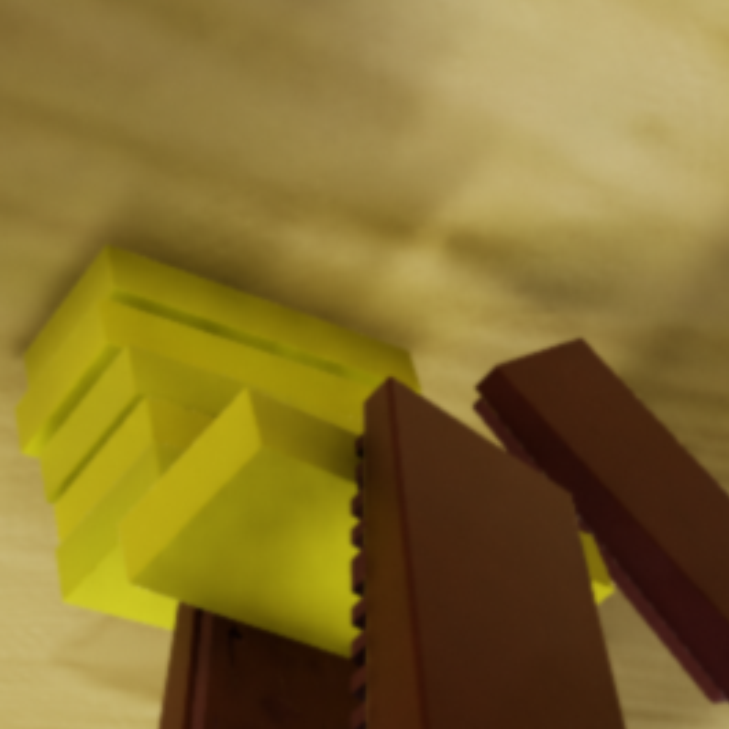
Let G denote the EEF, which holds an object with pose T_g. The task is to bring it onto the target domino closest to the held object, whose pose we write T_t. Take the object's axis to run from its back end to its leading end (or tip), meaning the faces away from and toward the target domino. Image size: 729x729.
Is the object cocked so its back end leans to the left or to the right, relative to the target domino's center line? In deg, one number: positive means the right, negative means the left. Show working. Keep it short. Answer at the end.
Leading end at [365, 529]
10 mm back along its center line: [389, 609]
If it were straight, that would be at [388, 613]
The difference has a component of 1.4 px to the right
At about 10.72 px/mm, that's 1.4 / 10.72 = 0.1 mm
Its back end leans asin(0.1 / 10) = 1° that way, so its leading end points to the left
=> +1

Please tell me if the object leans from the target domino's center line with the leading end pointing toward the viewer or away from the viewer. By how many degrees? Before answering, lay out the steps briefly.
If it were straight, the object would be seen about 54° from end-on
It's seen about 51° from end-on
Its back end leans 54 - 51 = 3° toward the viewer, so its leading end points away from the viewer
=> Away, 3°

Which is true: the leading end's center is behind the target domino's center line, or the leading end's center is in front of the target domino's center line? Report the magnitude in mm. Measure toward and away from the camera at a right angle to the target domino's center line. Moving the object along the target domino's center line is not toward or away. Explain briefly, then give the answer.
Leading end at [365, 529], target domino at [281, 597]
Gap along the axis ≈ 11.6 mm
Pushed straight on, it lands at [339, 439]
Its miss has a component of 137.9 px toward the viewer
Scale that way ≈ 5.61 px/mm
Offset = 137.9 / 5.61 = 24.6 mm
=> In front, 24.6 mm

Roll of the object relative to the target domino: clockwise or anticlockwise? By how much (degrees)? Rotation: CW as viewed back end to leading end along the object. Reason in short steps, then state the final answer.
Across its leading end, its midline runs from [301, 590] to [432, 465]
Matched to the target domino, that would run from [304, 591] to [429, 463]
So it's rolled about 3° clockwise
=> Clockwise, 3°

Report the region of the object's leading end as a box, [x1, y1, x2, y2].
[115, 384, 593, 648]

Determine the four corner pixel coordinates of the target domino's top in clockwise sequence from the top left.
[164, 491], [488, 590], [379, 685], [59, 604]

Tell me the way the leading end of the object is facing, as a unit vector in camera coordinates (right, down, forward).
[-0.20, -0.72, 0.67]

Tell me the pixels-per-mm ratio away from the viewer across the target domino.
5.1

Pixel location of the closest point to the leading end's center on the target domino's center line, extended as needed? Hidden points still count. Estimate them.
[302, 684]
